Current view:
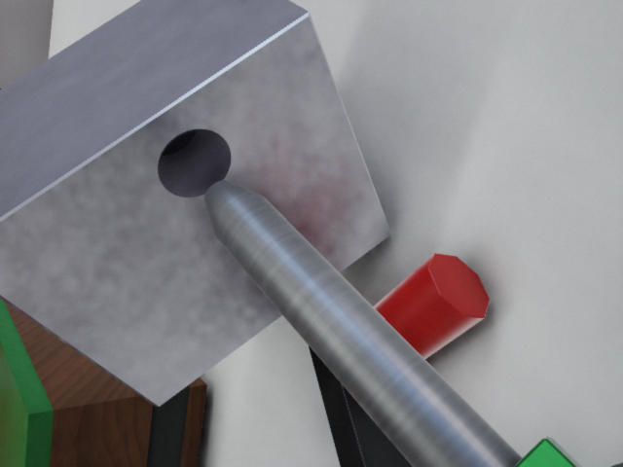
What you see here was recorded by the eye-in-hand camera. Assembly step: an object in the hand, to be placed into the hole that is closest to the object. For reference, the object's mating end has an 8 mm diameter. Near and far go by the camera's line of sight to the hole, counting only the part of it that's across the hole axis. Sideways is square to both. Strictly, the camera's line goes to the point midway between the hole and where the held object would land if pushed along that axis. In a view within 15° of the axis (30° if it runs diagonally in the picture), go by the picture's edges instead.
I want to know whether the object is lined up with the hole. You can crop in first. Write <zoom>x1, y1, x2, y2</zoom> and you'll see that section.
<zoom>70, 70, 400, 400</zoom>
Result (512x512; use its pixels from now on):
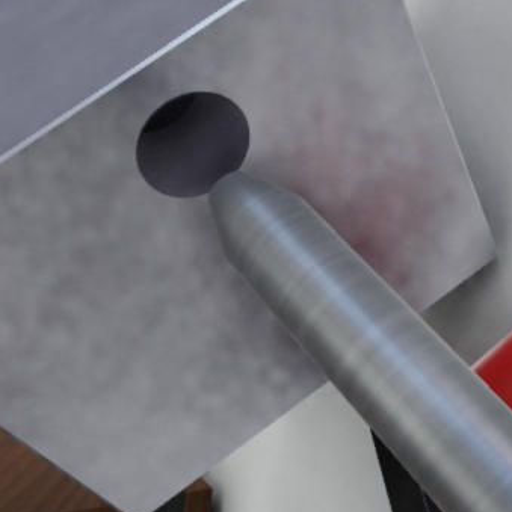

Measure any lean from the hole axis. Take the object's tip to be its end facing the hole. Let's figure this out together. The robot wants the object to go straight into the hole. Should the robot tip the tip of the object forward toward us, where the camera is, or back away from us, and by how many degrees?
Back away from us, 11 degrees.

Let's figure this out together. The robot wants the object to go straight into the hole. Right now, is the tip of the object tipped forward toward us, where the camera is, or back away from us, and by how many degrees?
Forward toward us, 11 degrees.

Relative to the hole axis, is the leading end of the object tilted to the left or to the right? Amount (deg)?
Left, 4°

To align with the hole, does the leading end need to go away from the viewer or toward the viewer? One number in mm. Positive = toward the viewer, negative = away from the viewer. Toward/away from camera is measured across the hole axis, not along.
0

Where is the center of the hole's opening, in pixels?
(194, 146)

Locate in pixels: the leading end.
(229, 190)

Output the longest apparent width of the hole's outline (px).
119 px

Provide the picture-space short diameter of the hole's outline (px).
100 px

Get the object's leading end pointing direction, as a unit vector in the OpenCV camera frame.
[-0.61, -0.61, 0.51]

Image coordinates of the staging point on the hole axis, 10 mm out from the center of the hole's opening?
(237, 201)

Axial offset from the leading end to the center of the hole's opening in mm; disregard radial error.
8 mm

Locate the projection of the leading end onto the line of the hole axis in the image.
(228, 190)

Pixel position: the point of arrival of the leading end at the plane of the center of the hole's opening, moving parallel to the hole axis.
(195, 147)
